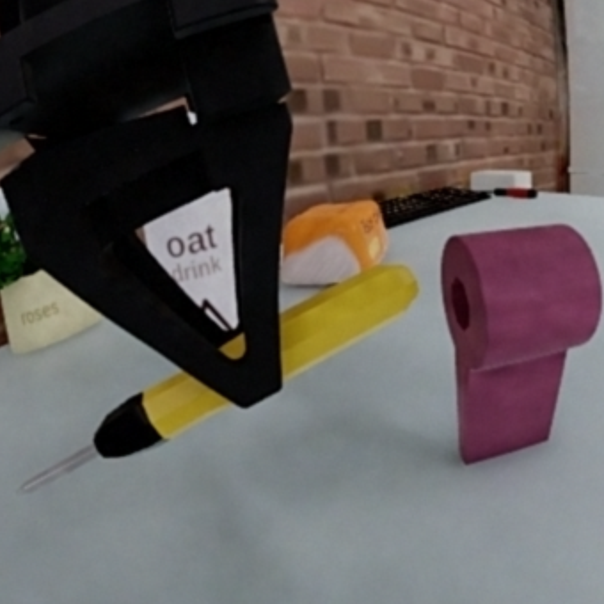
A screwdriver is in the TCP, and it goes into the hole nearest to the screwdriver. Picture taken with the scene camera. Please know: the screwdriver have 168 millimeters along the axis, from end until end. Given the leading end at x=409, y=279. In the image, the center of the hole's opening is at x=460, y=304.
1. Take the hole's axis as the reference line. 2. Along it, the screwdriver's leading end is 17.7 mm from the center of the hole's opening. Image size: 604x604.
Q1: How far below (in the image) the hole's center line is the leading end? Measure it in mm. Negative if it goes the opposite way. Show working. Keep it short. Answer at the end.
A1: Leading end at x=409, y=279, hole at x=460, y=304
Gap along the axis ≈ 17.7 mm
Pushed straight in, it lands at x=458, y=272
Its miss has a component of 31.1 px up in the image
Scale that way ≈ 2.8 px/mm
Offset = 31.1 / 2.8 = 11.1 mm
So: -11.1
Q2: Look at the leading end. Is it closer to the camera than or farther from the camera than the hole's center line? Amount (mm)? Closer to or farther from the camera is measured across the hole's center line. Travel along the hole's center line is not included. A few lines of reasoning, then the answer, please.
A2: Leading end at x=409, y=279, hole at x=460, y=304
Gap along the axis ≈ 17.7 mm
Pushed straight in, it lands at x=458, y=272
Its miss has a component of 3.6 px closer to the camera
Scale that way ≈ 0.82 px/mm
Offset = 3.6 / 0.82 = 4.4 mm
So: 4.4 mm closer
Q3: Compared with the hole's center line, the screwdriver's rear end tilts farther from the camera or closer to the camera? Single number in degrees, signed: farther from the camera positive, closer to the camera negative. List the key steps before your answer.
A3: If it were straight, the screwdriver would be seen about 79° from end-on
It's seen about 70° from end-on
Its rear end leans 79 - 70 = 9° closer to the camera, so its leading end points farther from the camera
So: -9
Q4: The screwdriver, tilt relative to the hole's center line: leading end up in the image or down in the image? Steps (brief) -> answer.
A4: Leading end at x=409, y=279
50 mm back along its center line: x=277, y=349
If it were straight, that would be at x=264, y=301
The difference has a component of 49.0 px down in the image
At about 3.13 px/mm, that's 49.0 / 3.13 = 15.7 mm
Its rear end leans asin(15.7 / 50) = 18° that way, so its leading end points up in the image
So: up
